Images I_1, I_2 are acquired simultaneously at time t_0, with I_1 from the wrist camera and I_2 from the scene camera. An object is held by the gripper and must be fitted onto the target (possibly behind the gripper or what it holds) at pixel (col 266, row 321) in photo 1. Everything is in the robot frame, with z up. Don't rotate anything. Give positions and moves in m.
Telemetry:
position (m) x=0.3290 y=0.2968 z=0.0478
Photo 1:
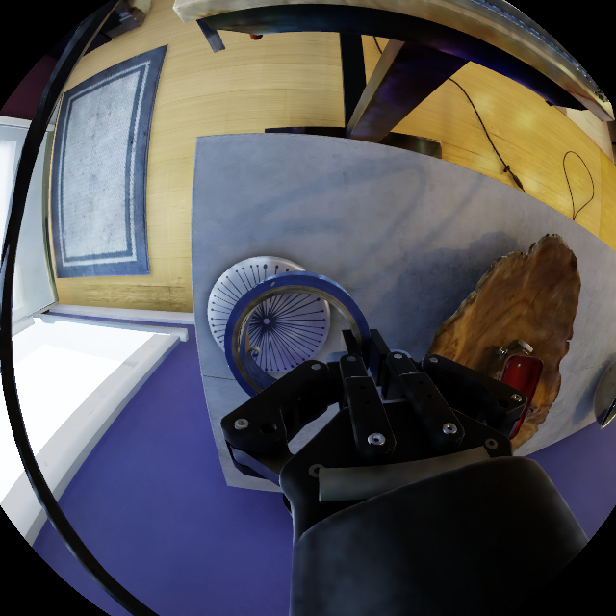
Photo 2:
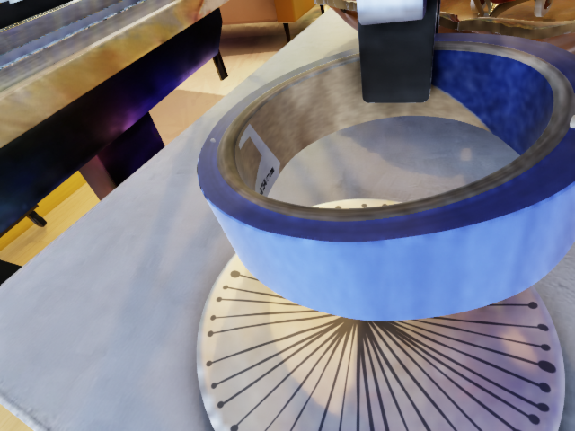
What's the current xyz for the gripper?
x=0.3290 y=0.2968 z=0.0478
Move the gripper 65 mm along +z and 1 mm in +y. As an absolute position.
x=0.3290 y=0.2978 z=0.1128
